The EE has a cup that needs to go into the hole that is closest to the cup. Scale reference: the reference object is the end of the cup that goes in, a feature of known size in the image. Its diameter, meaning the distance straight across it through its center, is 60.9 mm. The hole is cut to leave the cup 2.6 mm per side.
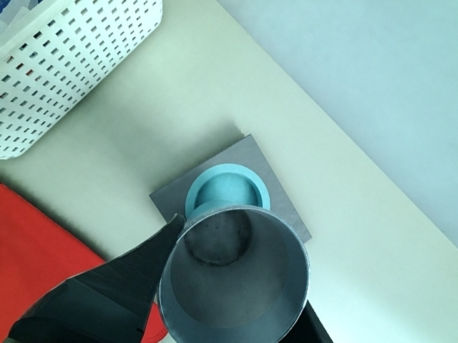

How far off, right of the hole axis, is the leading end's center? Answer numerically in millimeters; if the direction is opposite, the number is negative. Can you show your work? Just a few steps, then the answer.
Leading end at (218, 233), hole at (229, 206)
Gap along the axis ≈ 10.3 mm
Pushed straight in, it lands at (216, 230)
Its miss has a component of 12.9 px left
Scale that way ≈ 1.06 px/mm
Offset = 12.9 / 1.06 = 12.2 mm
Answer: -12.2
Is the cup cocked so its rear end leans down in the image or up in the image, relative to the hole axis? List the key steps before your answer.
Leading end at (218, 233)
50 mm back along its center line: (228, 258)
If it were straight, that would be at (230, 254)
The difference has a component of 3.9 px down in the image
At about 1.61 px/mm, that's 3.9 / 1.61 = 2.4 mm
Its rear end leans asin(2.4 / 50) = 3° that way, so its leading end points up in the image
Answer: Down
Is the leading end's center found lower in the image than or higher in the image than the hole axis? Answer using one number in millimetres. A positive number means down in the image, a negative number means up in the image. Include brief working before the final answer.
Leading end at (218, 233), hole at (229, 206)
Gap along the axis ≈ 10.3 mm
Pushed straight in, it lands at (216, 230)
Its miss has a component of 22.7 px down in the image
Scale that way ≈ 1.08 px/mm
Offset = 22.7 / 1.08 = 21.0 mm
Answer: 21.0
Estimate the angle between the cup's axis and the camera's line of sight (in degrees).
20
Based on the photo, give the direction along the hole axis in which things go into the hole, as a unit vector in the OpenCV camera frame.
[-0.21, 0.03, 0.98]
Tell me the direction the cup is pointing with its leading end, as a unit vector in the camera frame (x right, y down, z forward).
[-0.18, -0.02, 0.98]
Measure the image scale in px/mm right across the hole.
1.0
